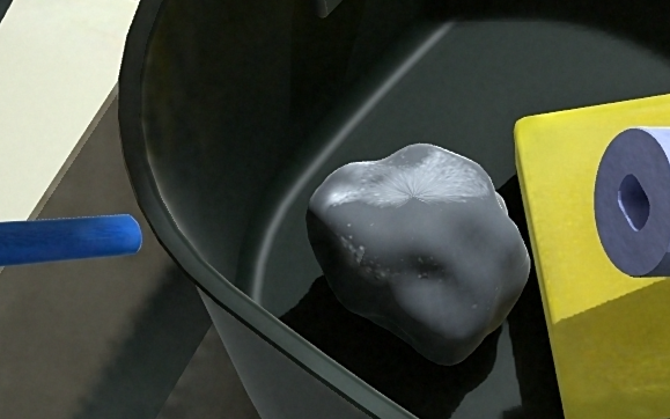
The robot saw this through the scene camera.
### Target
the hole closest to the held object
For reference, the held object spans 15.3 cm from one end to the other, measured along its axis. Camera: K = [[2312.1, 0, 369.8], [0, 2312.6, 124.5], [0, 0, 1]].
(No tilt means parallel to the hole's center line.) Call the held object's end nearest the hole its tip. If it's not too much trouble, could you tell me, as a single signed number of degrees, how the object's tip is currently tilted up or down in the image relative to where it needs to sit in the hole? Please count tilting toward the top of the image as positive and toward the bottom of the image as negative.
+3°
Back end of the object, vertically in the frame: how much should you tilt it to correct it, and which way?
3°, up
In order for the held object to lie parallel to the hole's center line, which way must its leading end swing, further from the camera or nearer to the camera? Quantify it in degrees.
Further, 4 deg
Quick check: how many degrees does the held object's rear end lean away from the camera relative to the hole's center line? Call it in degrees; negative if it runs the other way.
4
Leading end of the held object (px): (138, 233)
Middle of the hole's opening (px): (633, 202)
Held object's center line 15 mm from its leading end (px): (66, 239)
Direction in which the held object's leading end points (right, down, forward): [0.92, -0.05, 0.40]
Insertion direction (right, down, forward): [0.89, 0.01, 0.46]
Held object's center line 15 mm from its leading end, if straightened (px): (67, 234)
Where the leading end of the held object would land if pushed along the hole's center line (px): (635, 226)
